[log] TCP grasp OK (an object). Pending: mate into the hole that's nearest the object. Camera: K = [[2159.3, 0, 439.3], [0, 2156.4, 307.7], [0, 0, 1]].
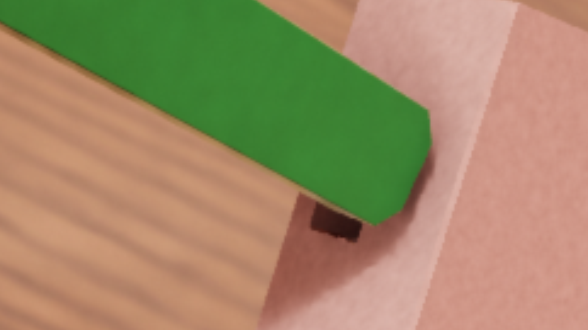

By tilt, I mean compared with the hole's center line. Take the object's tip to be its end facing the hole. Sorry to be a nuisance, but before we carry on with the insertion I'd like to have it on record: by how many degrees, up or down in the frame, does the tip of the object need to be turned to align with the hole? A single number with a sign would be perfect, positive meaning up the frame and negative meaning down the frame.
+8°
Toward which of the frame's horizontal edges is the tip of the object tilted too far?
Toward the bottom edge
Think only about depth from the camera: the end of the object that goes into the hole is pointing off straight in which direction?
Away from the camera
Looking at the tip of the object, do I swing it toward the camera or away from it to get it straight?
Toward
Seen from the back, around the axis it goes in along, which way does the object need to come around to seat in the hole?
Counterclockwise
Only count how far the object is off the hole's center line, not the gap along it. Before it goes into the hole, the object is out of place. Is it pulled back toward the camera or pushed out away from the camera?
Pulled back
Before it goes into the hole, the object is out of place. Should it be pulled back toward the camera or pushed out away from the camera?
Pushed out
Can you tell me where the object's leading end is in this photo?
(395, 169)
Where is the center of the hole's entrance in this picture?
(352, 171)
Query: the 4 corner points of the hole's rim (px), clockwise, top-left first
(349, 99), (398, 112), (356, 244), (308, 228)
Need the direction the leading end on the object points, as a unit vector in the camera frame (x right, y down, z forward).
[0.55, 0.28, 0.79]
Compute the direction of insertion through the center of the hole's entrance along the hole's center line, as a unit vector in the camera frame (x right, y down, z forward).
[0.68, 0.19, 0.70]
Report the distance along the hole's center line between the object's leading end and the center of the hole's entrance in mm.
2.5 mm
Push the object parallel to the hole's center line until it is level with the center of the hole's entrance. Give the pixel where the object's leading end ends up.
(414, 175)
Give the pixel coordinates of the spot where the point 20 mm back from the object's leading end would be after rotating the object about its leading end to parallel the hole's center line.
(236, 115)
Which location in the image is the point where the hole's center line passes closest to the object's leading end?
(334, 165)
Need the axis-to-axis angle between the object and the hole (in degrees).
11
